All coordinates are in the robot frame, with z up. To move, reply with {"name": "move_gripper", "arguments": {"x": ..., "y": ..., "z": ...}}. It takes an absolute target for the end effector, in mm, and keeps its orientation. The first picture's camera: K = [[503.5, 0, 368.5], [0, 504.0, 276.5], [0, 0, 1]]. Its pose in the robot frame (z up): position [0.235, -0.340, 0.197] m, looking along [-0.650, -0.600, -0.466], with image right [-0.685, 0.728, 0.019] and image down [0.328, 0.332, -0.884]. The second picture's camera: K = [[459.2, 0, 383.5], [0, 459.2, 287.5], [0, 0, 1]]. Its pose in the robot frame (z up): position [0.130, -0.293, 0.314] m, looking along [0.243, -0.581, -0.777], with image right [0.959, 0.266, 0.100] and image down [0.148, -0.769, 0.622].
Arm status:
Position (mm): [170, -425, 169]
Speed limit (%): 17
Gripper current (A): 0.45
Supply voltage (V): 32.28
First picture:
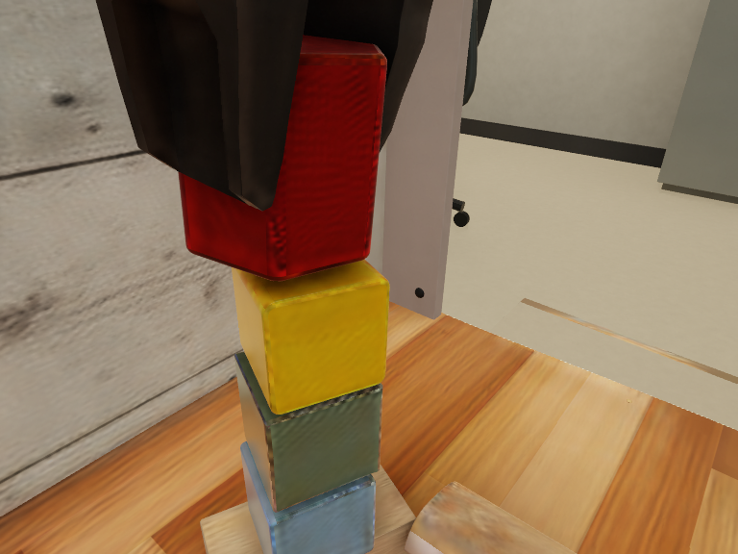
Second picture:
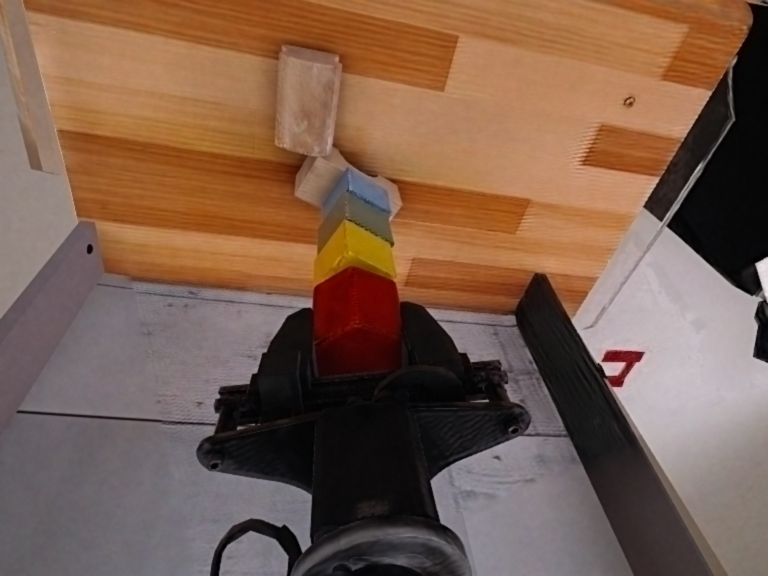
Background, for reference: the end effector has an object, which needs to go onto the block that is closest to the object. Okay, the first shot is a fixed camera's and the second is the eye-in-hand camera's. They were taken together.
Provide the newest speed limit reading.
17%

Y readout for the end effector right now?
-425
